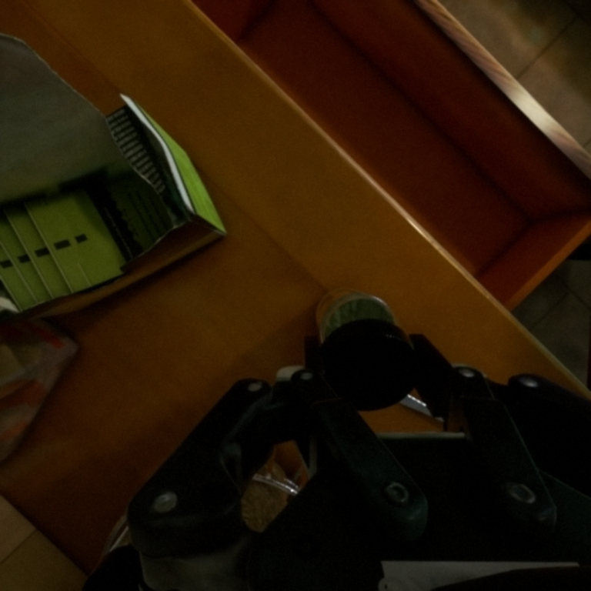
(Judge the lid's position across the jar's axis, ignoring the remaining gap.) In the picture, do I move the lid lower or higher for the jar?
Move it higher in the picture.
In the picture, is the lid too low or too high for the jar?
It's too low in the picture.
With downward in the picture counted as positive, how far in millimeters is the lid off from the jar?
+8 mm
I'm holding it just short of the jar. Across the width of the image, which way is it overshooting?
To the left.
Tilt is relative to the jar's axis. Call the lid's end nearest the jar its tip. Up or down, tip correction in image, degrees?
Down 25°
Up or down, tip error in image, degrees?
Up 25°
